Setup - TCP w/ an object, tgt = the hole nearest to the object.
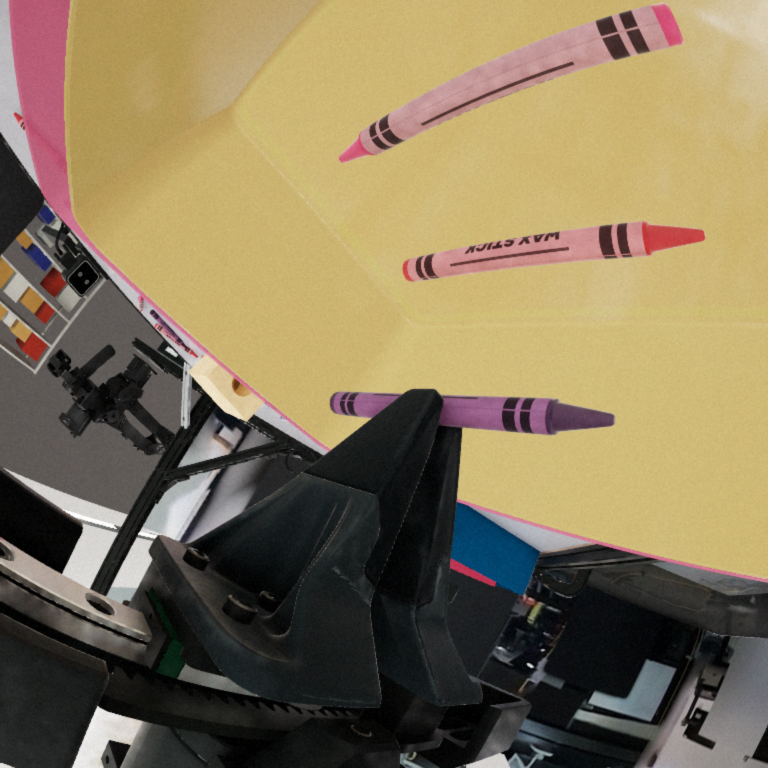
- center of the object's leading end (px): (338, 402)
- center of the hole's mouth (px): (243, 383)
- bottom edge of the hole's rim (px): (241, 396)
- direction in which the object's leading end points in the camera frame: [-0.68, -0.01, 0.73]
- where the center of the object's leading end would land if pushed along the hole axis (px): (247, 383)
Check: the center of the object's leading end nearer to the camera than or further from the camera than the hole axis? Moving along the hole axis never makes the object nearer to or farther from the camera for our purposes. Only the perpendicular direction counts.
further
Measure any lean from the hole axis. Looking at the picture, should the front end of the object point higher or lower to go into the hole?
higher
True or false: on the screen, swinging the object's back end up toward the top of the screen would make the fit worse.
True
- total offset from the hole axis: 2.2 mm
